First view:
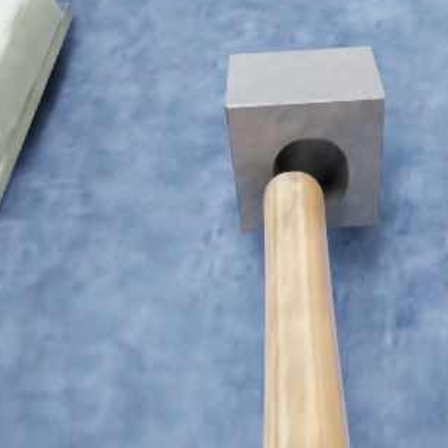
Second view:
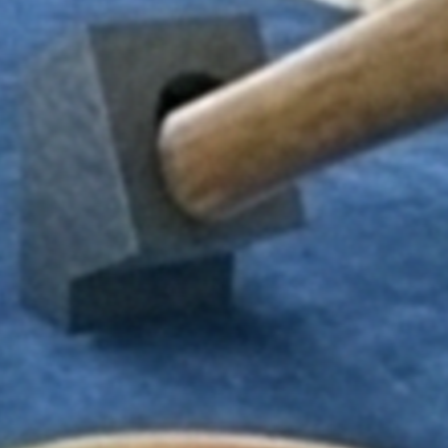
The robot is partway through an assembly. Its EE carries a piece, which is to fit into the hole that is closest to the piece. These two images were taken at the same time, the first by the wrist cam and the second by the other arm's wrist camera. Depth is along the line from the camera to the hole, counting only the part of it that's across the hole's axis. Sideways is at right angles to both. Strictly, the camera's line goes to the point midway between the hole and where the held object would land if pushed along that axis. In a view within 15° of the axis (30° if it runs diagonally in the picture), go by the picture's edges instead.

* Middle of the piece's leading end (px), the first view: (293, 199)
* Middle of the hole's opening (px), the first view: (311, 176)
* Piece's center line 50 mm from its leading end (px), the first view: (300, 319)
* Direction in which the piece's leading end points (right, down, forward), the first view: [-0.02, -0.57, 0.82]
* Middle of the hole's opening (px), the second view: (206, 136)
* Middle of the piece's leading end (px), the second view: (197, 166)
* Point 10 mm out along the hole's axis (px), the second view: (229, 125)
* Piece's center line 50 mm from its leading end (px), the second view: (324, 105)
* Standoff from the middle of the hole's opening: 2.9 mm
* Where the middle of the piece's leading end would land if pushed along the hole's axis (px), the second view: (190, 169)
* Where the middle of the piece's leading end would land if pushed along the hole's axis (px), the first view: (293, 194)
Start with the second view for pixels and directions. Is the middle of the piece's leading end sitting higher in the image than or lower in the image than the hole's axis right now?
Lower
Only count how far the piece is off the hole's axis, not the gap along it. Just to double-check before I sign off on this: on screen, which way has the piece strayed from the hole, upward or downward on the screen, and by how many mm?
Downward, 5.4 mm
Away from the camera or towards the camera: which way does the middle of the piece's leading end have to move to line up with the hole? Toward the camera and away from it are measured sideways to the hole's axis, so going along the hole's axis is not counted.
Away
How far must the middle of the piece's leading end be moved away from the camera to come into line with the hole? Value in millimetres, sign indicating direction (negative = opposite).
8.0
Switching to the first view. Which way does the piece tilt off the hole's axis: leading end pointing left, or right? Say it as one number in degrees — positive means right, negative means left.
0
